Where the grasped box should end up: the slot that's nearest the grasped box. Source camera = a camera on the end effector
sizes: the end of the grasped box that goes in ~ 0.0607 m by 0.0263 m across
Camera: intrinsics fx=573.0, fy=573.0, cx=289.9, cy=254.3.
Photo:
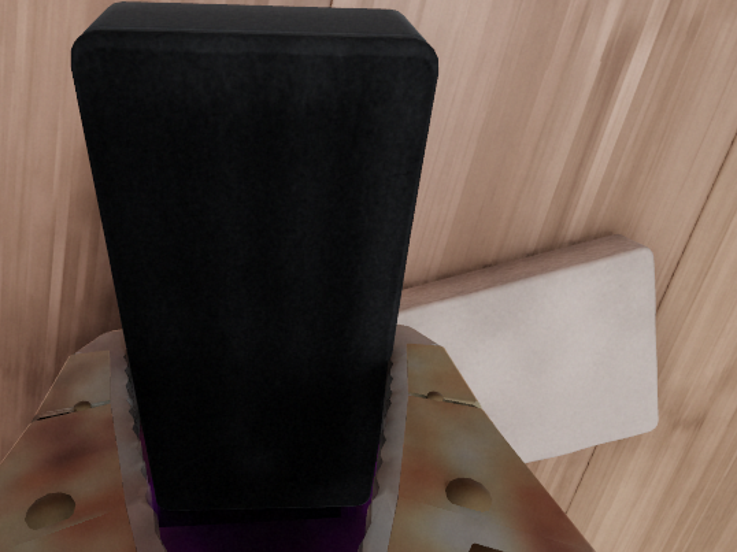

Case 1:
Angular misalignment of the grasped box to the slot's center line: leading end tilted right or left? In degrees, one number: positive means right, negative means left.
-0.2
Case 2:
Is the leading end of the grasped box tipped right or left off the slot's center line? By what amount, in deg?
Left, 0.2°
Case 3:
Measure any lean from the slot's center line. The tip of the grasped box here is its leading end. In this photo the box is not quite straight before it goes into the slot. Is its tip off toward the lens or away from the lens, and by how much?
Away from the lens, 15.6°
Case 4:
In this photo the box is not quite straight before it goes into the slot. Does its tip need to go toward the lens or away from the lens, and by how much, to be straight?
Toward the lens, 15.6°
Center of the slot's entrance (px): [249, 487]
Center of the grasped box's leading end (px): [264, 471]
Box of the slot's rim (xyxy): [139, 453, 357, 528]
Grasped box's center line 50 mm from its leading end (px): [264, 352]
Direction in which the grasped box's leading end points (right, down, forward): [-0.02, 0.82, 0.57]
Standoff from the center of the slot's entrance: 6.0 mm
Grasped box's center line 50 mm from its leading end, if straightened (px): [262, 323]
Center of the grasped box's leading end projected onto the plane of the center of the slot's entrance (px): [265, 487]
